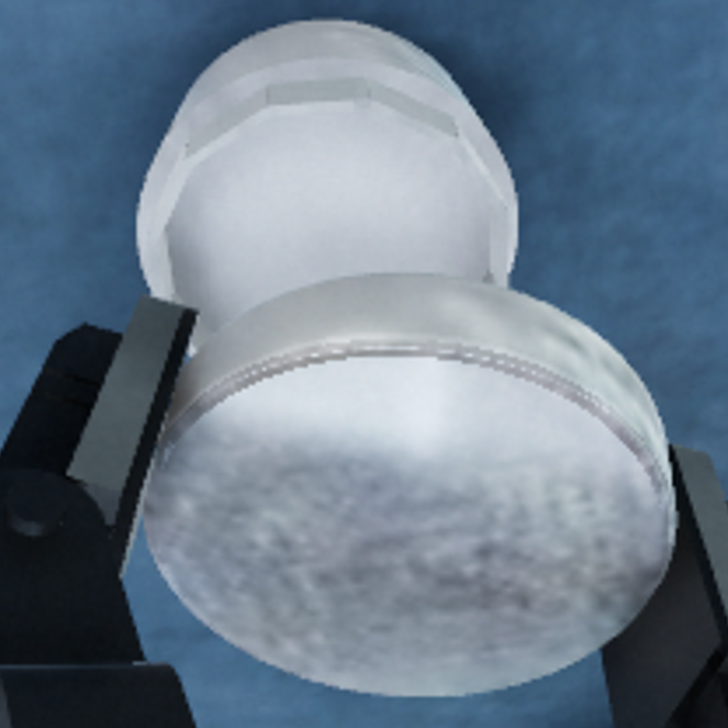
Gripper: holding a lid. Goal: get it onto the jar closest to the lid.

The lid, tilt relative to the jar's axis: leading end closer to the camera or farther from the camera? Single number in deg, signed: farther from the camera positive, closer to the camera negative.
-5

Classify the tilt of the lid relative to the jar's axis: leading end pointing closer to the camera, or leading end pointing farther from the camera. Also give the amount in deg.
closer, 5 deg

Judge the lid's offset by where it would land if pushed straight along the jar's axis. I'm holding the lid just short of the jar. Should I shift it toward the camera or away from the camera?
I should shift it toward the camera.

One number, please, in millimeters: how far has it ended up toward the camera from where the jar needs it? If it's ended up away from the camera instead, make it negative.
-4.4 mm
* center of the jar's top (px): (331, 268)
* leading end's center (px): (411, 472)
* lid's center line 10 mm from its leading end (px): (406, 539)
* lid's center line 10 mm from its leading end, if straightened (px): (420, 533)
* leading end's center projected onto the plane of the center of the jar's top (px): (385, 290)
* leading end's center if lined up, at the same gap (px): (344, 448)
